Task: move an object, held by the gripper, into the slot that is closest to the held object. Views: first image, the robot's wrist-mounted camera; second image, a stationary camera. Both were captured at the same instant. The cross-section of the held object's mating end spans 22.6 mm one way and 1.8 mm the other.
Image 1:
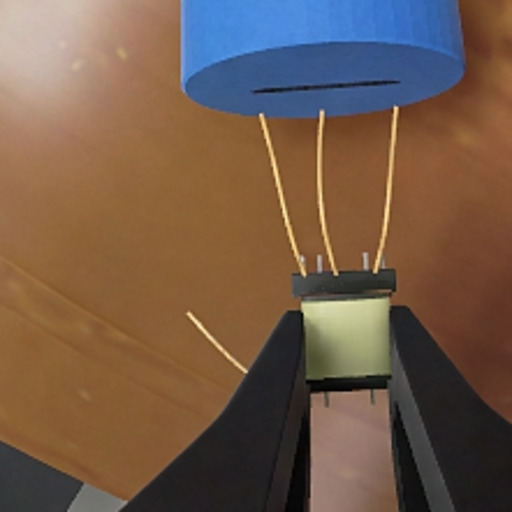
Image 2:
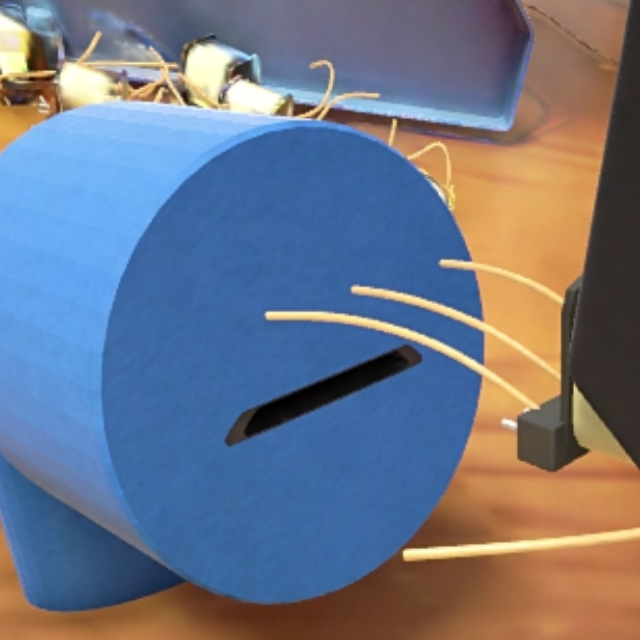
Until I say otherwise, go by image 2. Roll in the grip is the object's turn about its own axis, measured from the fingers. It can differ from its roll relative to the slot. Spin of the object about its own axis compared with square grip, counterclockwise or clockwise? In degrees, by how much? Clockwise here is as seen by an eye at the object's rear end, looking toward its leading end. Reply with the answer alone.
clockwise, 1°
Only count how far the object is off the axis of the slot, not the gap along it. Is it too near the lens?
Yes
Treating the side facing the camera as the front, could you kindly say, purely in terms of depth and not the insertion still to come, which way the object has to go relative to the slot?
Toward the back
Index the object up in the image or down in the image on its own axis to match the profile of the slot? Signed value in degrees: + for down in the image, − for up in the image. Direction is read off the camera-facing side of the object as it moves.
1
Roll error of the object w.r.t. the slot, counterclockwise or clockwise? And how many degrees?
clockwise, 1°
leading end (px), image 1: [328, 109]
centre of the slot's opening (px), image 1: [324, 86]
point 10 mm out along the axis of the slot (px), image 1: [327, 140]
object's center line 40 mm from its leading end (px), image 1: [342, 358]
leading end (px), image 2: [361, 286]
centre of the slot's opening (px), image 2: [331, 389]
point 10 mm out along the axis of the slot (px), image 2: [393, 411]
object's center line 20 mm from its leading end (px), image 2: [516, 329]
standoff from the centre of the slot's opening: 7 mm
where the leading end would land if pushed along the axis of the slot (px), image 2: [315, 274]
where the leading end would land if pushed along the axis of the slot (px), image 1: [326, 67]
